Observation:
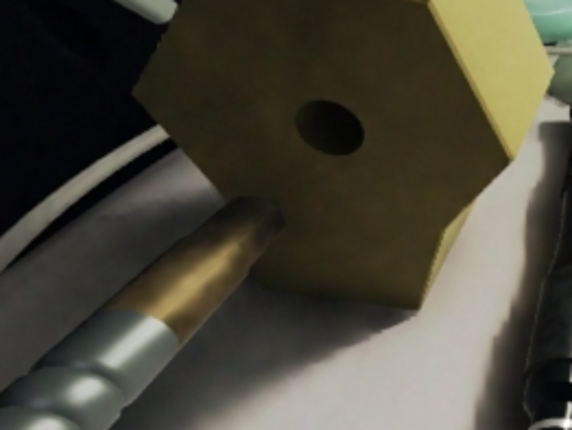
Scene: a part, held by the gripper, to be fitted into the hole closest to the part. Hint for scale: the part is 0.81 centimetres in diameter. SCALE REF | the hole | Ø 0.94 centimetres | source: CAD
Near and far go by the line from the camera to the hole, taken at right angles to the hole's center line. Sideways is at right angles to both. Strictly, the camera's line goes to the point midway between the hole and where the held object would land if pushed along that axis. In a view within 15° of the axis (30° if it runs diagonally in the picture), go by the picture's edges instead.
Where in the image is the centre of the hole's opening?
(329, 128)

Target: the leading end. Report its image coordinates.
(262, 210)

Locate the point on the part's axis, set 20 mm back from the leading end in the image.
(111, 358)

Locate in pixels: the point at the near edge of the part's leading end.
(278, 195)

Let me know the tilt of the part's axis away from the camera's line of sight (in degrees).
52°

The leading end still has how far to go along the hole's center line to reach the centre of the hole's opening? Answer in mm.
8.2 mm

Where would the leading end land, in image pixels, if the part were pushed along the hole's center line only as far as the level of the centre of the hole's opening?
(304, 171)

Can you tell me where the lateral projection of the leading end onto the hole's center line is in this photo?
(288, 163)

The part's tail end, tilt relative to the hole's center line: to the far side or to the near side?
Near side

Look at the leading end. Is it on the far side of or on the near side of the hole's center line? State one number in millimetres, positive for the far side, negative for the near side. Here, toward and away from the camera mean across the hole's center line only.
9.4
